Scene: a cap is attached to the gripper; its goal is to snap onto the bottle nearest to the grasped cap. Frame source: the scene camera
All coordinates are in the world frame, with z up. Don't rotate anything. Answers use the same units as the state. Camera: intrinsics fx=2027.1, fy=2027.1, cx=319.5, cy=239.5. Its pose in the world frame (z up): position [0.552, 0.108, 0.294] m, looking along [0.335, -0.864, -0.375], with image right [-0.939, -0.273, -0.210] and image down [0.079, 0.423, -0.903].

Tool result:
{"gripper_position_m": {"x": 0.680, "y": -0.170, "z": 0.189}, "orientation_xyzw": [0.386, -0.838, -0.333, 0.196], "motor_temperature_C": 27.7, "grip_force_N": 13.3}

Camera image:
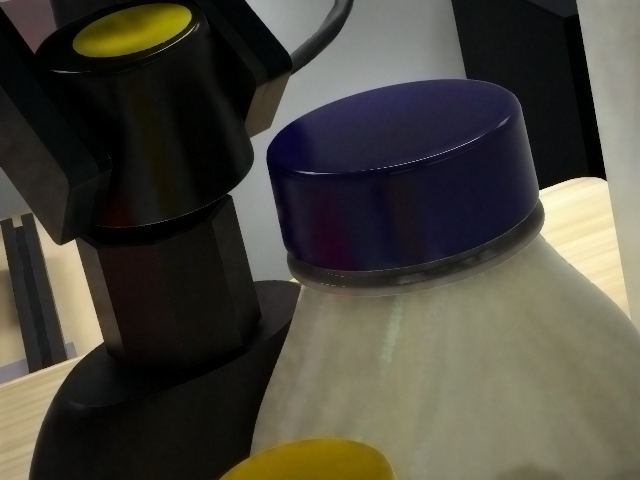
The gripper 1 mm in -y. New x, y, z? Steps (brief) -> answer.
Now at {"x": 0.680, "y": -0.170, "z": 0.189}
Move by {"x": 0.000, "y": -0.001, "z": 0.000}
x: 0.680 + 0.000 = 0.680
y: -0.170 - 0.001 = -0.171
z: 0.189 + 0.000 = 0.189
Answer: {"x": 0.680, "y": -0.171, "z": 0.189}
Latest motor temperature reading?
27.7 C
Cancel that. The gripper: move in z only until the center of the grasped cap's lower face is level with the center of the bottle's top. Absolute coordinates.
{"x": 0.680, "y": -0.170, "z": 0.184}
